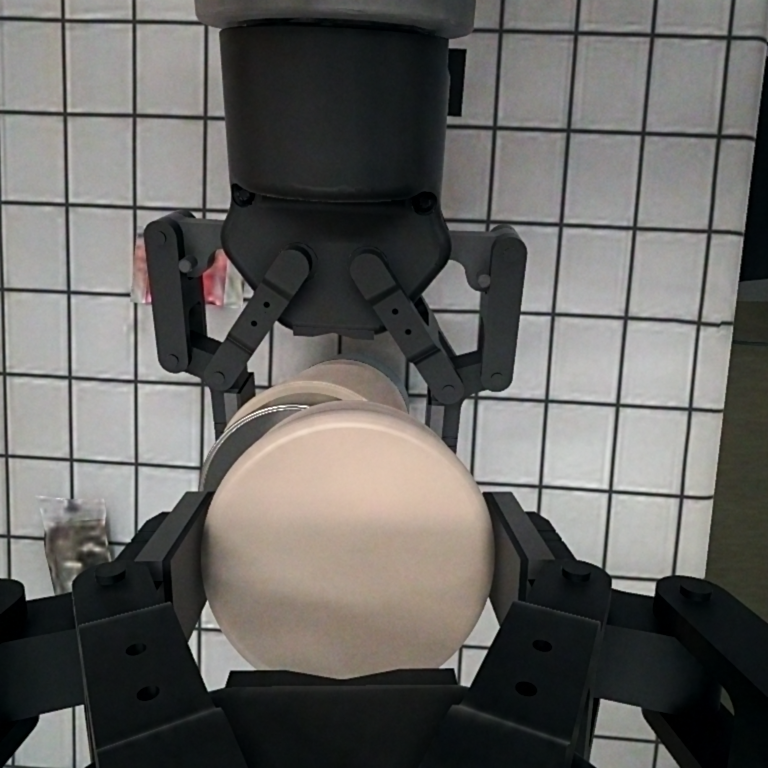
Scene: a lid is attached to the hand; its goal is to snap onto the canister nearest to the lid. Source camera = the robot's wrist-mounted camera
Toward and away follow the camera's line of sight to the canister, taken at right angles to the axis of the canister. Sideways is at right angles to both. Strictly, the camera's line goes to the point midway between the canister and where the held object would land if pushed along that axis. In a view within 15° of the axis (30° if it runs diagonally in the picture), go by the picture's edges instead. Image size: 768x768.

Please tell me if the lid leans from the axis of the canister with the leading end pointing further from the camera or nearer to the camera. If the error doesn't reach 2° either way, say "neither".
Further
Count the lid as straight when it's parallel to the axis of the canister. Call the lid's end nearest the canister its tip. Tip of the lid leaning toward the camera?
No
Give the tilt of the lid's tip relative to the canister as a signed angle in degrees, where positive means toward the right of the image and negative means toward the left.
-3°
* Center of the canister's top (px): [294, 502]
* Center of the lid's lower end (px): [351, 521]
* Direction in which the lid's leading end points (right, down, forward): [-0.04, -0.05, 1.00]
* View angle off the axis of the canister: 21°
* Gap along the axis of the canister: 12 mm
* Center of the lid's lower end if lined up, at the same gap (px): [286, 515]
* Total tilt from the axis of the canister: 6°
